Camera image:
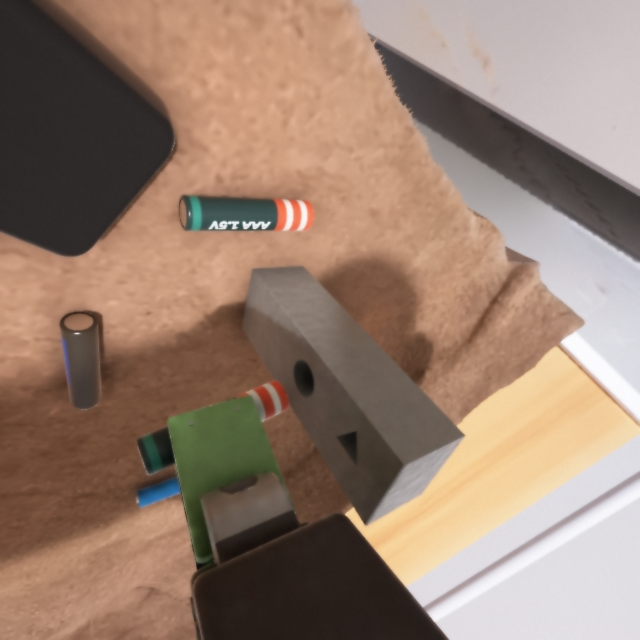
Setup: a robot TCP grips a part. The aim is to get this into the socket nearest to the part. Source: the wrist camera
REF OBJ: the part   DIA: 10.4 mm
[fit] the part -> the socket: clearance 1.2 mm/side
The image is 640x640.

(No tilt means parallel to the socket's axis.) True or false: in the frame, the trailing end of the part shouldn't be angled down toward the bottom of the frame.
True
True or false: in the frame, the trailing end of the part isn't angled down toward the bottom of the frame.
False
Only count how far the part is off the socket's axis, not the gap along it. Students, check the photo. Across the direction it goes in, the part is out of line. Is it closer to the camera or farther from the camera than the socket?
Farther
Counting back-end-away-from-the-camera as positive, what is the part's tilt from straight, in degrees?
3.5 degrees
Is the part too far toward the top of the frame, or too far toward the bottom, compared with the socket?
Too far toward the bottom
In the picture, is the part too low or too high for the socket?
It's too low in the picture.
